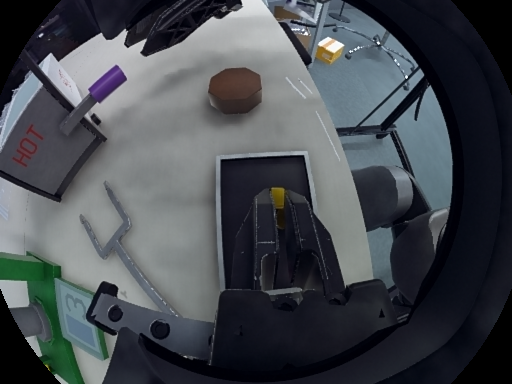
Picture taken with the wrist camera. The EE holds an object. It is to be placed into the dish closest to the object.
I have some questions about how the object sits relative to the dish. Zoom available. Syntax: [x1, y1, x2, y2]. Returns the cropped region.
[80, 50, 380, 350]
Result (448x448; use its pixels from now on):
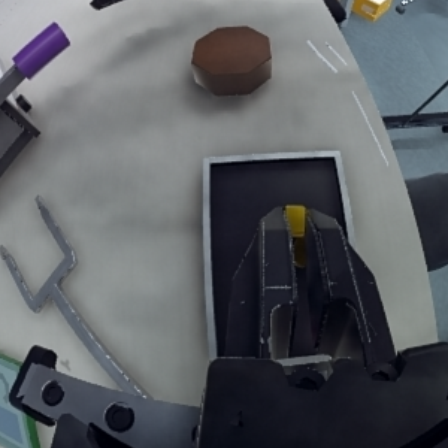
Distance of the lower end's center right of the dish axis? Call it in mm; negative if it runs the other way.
5
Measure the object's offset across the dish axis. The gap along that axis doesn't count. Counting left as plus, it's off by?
-5 mm
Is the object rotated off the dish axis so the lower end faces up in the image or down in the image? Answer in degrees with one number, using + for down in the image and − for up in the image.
-6
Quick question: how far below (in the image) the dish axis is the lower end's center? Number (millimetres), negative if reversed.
-11
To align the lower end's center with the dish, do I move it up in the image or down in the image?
down
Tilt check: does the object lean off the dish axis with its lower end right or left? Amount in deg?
right, 3°
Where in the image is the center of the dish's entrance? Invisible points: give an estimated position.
(281, 253)
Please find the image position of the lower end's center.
(293, 223)
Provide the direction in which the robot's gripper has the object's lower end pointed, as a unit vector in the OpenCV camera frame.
[0.04, 0.20, 0.98]
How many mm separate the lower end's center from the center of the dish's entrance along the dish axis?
Unclear from nearly end-on: probably 2 to 14 mm. A look from the side would settle it.
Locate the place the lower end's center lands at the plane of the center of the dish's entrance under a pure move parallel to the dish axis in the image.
(292, 226)
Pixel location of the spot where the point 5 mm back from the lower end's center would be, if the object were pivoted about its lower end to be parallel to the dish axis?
(295, 219)
